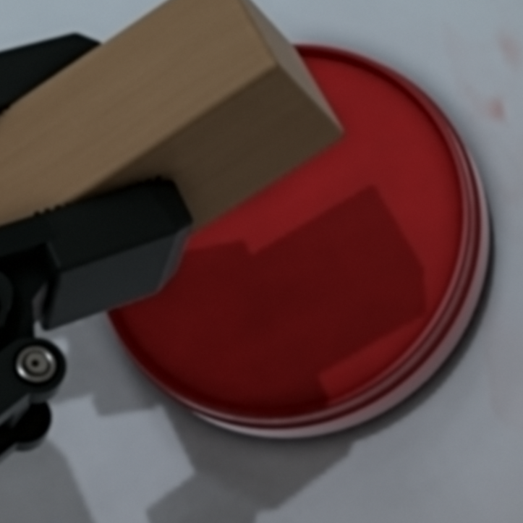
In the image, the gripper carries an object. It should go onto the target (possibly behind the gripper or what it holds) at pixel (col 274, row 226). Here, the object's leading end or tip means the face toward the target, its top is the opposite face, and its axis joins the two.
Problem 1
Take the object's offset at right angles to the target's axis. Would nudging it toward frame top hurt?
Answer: No

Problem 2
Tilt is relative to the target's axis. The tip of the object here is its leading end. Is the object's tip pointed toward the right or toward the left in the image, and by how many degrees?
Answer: Toward the right, 2.5°

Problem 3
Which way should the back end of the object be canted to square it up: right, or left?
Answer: It should be canted right.

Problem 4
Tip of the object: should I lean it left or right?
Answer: Left.

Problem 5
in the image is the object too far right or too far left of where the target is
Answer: too far left
